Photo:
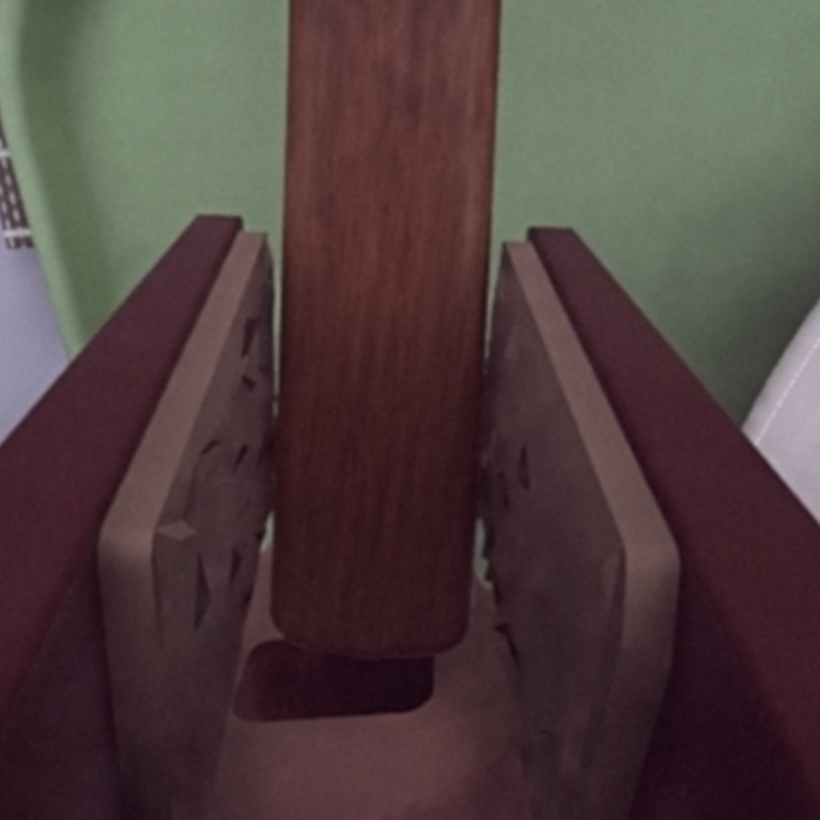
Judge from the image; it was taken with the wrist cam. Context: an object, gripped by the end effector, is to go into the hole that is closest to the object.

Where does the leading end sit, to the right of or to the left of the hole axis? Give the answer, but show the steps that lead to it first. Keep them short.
Leading end at x=371, y=639, hole at x=335, y=673
Gap along the axis ≈ 6.2 mm
Pushed straight in, it lands at x=381, y=697
Its miss has a component of 40.7 px right
Scale that way ≈ 11.07 px/mm
Offset = 40.7 / 11.07 = 3.7 mm
So: Right

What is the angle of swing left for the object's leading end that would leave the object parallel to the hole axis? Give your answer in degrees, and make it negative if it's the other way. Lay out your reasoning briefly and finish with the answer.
Leading end at x=371, y=639
30 mm back along its center line: x=383, y=291
If it were straight, that would be at x=310, y=305
The difference has a component of 76.8 px right
At about 13.13 px/mm, that's 76.8 / 13.13 = 5.8 mm
Its rear end leans asin(5.8 / 30) = 11° that way, so its leading end points left
So: -11

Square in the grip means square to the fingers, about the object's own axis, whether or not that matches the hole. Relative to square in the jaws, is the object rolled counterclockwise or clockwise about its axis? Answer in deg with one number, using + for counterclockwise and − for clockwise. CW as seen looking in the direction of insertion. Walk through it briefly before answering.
Across its leading end, its midline runs from x=289, y=636 to x=453, y=642
Square in the fingers, that would run from x=289, y=637 to x=453, y=642
So it's rolled about 1° clockwise
So: -1

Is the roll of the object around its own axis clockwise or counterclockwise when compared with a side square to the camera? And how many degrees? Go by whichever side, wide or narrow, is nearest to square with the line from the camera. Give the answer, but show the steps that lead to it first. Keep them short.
Across its leading end, its midline runs from x=289, y=636 to x=453, y=642
Square to the camera, that would run from x=289, y=636 to x=453, y=642
So it's rolled about 0°
So: 0°

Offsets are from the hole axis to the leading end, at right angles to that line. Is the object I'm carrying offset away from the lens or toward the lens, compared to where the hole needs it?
It's offset toward the lens.

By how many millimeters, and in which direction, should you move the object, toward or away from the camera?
4.7 mm away from the camera

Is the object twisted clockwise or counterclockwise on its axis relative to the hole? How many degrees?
Counterclockwise, 4°

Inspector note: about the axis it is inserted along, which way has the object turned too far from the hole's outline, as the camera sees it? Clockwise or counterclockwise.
counterclockwise

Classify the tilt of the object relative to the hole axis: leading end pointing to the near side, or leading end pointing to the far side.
Near side

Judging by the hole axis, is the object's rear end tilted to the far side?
Yes

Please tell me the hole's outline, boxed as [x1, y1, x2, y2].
[224, 626, 435, 725]

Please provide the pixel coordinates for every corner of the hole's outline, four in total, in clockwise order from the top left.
x=252, y=641, x=435, y=626, x=433, y=711, x=224, y=725
